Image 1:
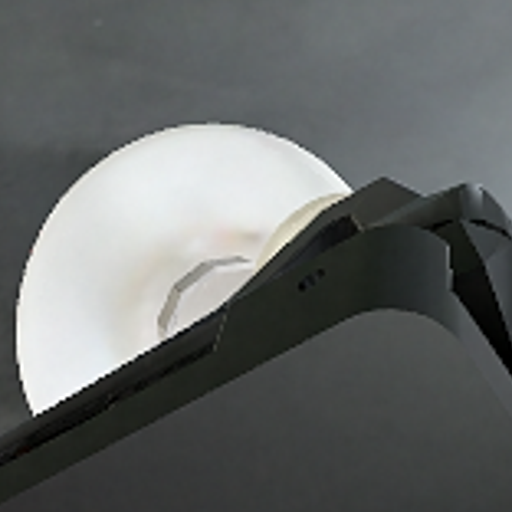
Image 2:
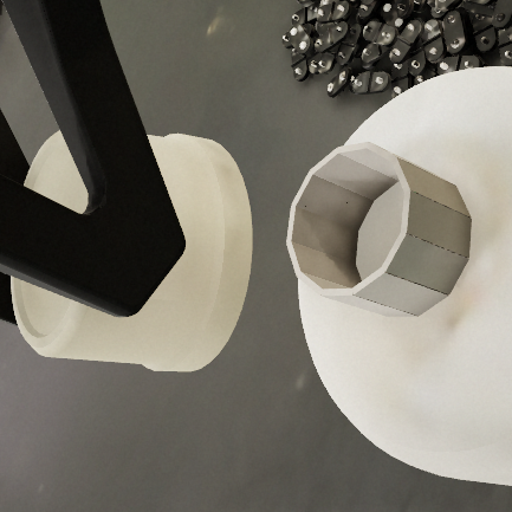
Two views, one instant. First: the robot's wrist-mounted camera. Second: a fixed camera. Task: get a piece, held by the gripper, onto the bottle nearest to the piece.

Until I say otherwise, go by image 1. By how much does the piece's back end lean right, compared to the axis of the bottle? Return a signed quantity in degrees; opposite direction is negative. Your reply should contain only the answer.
12
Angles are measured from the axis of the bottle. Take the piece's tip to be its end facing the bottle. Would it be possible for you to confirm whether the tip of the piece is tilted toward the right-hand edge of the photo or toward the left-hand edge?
It is tilted toward the left-hand edge.
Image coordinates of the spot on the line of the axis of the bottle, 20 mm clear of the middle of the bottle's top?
[258, 351]
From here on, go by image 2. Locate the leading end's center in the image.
[191, 253]
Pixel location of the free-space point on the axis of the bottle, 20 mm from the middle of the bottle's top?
[275, 190]
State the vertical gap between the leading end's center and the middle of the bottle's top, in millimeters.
38
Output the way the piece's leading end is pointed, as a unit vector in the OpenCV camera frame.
[0.84, 0.15, 0.52]
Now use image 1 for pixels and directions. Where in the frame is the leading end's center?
[344, 301]
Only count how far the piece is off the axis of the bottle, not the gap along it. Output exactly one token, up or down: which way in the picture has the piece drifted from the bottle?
up
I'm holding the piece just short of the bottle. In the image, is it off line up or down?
up
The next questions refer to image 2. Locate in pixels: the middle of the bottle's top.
[345, 218]
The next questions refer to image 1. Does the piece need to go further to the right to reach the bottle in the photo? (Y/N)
N
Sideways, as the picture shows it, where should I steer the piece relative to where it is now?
Further left
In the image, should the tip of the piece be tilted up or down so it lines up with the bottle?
down
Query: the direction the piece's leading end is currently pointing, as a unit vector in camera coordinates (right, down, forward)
[-0.50, 0.06, 0.87]
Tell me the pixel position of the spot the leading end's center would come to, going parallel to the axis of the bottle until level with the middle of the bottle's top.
[301, 285]
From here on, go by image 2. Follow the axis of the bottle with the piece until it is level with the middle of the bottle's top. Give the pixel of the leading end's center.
[339, 299]
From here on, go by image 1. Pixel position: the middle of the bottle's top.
[242, 338]
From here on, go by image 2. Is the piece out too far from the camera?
No
